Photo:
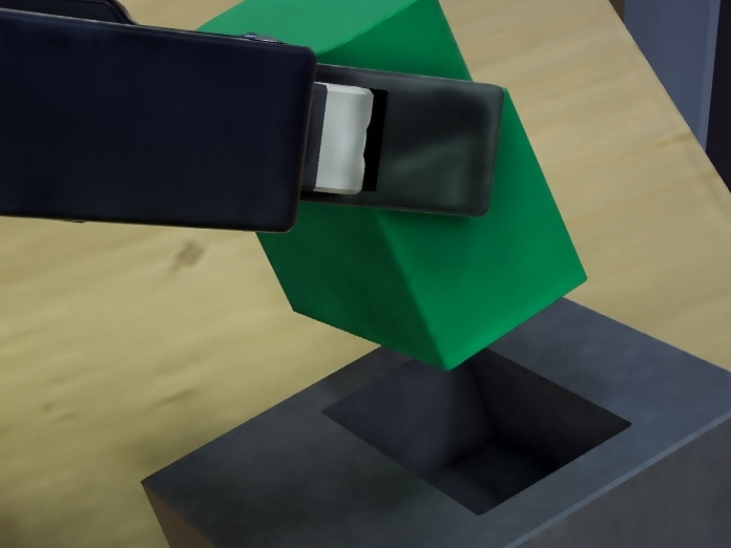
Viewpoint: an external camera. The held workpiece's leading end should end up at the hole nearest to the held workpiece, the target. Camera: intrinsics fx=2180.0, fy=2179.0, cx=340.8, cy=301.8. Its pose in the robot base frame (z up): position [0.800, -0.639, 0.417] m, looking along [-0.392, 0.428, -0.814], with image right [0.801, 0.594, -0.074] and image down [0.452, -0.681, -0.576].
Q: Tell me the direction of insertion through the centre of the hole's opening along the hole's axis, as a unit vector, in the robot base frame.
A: [0.50, -0.22, -0.84]
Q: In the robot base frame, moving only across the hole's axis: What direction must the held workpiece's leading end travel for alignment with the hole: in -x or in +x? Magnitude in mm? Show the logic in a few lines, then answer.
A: Move right ≈ -1.7 mm, along [0.61, 0.78, 0.16]
Move away from the camera ≈ -3.3 mm, along [-0.62, 0.59, -0.52]
x: -1.7 × 0.61 + -3.3 × -0.62 = 1.0 mm
So: +x, 1.0 mm
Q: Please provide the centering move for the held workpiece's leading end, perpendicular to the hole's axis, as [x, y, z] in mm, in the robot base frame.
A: [1.0, -3.3, 1.5]
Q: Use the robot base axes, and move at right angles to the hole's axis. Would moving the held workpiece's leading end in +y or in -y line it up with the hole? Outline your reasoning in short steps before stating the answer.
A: Move right ≈ -1.7 mm, along [0.61, 0.78, 0.16]
Move away from the camera ≈ -3.3 mm, along [-0.62, 0.59, -0.52]
y: -1.7 × 0.78 + -3.3 × 0.59 = -3.3 mm
So: -y
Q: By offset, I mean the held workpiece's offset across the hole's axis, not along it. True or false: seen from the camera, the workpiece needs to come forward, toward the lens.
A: True
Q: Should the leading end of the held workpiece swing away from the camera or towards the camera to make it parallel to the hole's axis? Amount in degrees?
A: Away, 2°
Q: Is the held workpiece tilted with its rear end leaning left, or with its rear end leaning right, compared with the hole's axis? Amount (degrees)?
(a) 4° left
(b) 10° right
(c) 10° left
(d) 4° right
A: a
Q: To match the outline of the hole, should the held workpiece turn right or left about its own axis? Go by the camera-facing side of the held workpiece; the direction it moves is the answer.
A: Left
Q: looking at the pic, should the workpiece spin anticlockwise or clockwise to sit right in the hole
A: clockwise
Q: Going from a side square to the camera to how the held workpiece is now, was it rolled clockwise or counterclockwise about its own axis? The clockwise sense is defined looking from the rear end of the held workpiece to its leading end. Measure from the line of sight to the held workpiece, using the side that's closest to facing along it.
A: Counterclockwise
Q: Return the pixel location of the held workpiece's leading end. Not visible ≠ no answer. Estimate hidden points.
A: [432, 296]
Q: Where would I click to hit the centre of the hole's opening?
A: [467, 417]
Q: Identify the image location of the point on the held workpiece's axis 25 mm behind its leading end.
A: [378, 178]
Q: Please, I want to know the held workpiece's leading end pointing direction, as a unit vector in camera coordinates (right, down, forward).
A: [0.40, 0.85, 0.35]
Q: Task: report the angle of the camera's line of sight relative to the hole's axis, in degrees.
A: 63°
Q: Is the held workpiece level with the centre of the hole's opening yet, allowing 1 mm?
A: No
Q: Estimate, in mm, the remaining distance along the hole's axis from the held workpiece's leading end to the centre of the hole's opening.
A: 24.2 mm
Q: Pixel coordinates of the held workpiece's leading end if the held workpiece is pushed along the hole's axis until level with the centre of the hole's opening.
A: [473, 406]
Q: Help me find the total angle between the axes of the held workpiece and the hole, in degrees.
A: 5°
